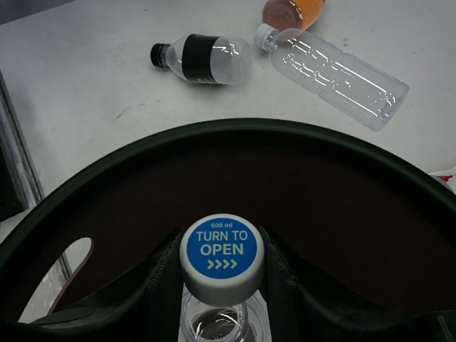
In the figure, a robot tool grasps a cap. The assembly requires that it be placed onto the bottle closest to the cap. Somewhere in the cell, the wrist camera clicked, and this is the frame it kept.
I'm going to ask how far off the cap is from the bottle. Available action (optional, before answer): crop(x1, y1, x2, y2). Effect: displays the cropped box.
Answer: crop(110, 152, 300, 342)
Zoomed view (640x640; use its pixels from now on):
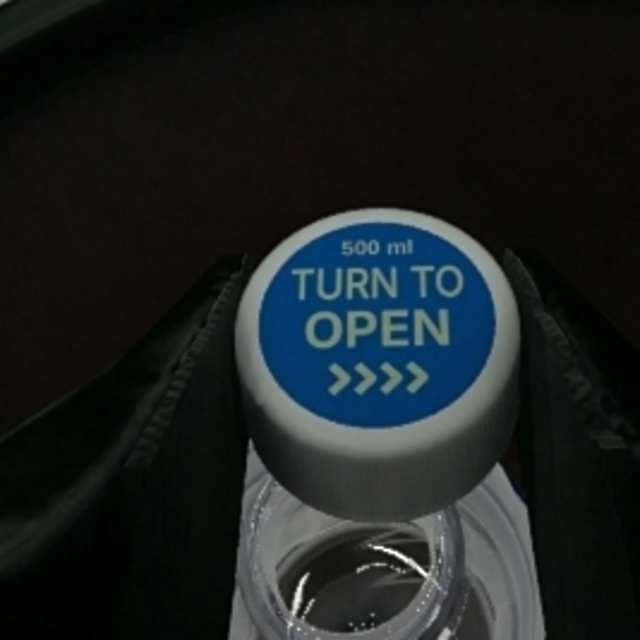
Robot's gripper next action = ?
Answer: Swing the cap's top 13.5° down in the image, pivoting on its bottom. Move the cap 5 mm left and 12 mm down in the image. Then guide it straight on.
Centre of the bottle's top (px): (347, 536)
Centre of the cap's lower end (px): (381, 389)
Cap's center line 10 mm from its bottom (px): (378, 343)
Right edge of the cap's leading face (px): (518, 388)
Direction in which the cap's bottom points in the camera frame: [0.02, 0.69, 0.72]
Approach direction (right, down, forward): [0.01, 0.50, 0.86]
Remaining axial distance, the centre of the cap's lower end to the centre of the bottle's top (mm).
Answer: Hard to tell when looking along the axis: roughly 17 to 34 mm. A side view would settle it.
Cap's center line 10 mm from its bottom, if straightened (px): (379, 363)
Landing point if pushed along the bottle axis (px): (384, 435)
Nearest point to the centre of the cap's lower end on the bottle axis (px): (338, 502)
